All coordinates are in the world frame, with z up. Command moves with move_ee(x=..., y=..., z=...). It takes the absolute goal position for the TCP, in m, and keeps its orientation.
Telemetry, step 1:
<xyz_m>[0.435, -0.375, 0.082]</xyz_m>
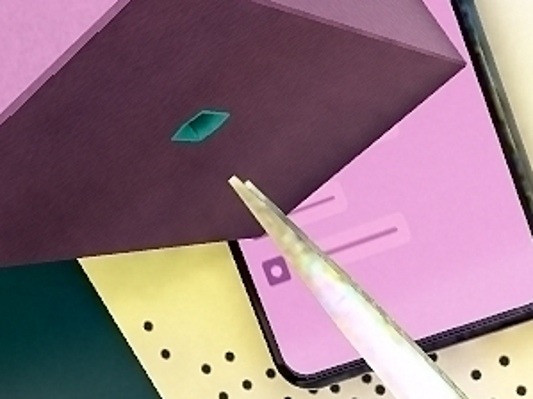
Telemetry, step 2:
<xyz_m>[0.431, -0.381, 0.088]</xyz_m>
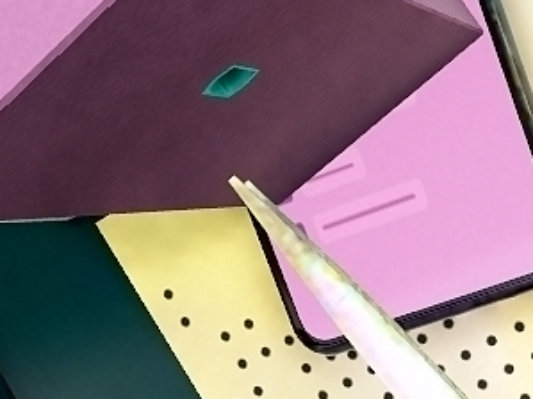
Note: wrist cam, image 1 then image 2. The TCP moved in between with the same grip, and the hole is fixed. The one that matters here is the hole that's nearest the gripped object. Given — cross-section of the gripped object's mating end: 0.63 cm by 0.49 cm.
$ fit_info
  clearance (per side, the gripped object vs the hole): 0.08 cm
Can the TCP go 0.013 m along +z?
move_ee(x=0.431, y=-0.381, z=0.101)
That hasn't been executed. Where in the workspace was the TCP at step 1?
[0.435, -0.375, 0.082]
